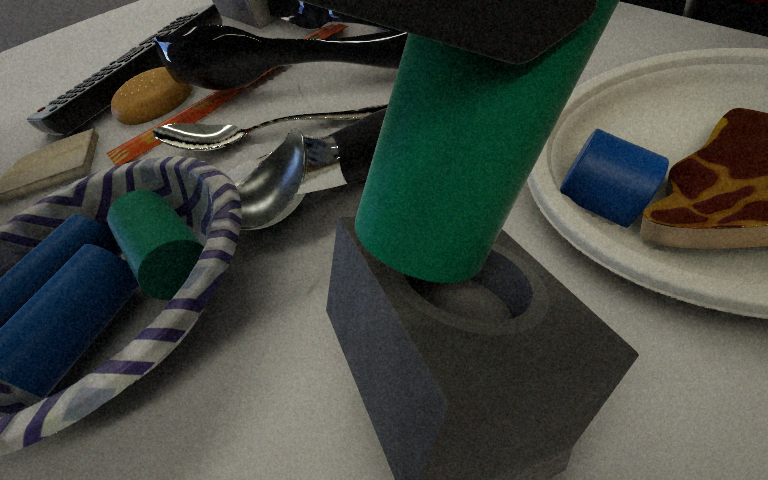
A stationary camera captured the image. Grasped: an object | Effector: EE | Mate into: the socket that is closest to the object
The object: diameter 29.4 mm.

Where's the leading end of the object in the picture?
(419, 239)
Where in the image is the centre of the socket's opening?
(466, 274)
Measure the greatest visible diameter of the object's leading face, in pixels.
135 px
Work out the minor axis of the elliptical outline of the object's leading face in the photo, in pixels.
68 px
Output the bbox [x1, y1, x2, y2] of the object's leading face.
[354, 203, 481, 284]
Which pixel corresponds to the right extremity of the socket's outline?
(532, 294)
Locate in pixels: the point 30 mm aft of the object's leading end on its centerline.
(471, 107)
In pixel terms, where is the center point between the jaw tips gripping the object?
(496, 21)
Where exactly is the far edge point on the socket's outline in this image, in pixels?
(473, 241)
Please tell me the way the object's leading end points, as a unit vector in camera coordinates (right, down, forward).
[-0.27, 0.80, 0.53]
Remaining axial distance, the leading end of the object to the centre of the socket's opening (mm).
8 mm
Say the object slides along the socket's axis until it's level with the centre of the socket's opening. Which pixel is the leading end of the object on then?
(411, 269)
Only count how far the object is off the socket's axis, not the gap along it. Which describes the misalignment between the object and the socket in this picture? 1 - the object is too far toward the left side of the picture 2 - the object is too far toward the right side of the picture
1
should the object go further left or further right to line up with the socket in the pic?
further right
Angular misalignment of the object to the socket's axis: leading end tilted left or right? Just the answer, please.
left
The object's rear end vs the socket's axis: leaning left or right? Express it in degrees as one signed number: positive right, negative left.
6
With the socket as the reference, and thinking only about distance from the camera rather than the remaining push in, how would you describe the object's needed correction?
Further from the camera
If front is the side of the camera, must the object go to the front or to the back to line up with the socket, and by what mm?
To the back, 5 mm.
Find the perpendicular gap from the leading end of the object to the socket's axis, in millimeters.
13 mm
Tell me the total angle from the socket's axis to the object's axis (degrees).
6°
